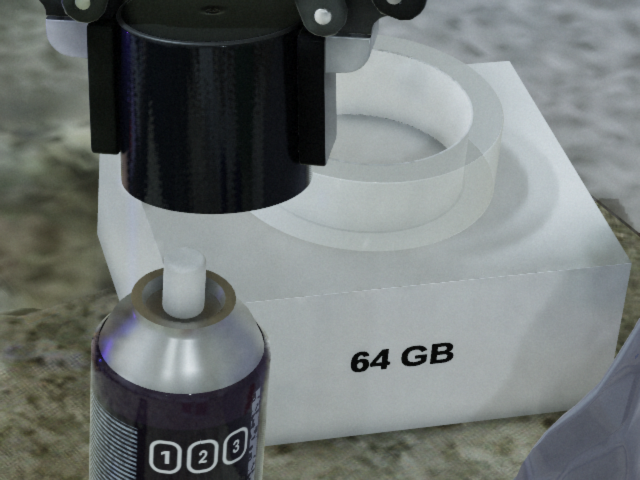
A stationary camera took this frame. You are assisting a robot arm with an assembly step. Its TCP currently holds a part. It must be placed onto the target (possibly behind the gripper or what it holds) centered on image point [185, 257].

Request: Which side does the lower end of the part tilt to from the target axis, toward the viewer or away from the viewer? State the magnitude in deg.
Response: Toward, 12 degrees
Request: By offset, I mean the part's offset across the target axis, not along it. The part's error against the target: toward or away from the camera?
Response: Toward
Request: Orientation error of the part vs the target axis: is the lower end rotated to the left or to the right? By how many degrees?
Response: Right, 5 degrees
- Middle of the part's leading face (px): (217, 176)
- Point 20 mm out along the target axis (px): (189, 199)
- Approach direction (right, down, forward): [-0.08, 0.81, 0.58]
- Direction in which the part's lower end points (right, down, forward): [0.01, 0.91, 0.41]
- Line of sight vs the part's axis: 67 degrees
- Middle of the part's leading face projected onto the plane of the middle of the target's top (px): (210, 273)
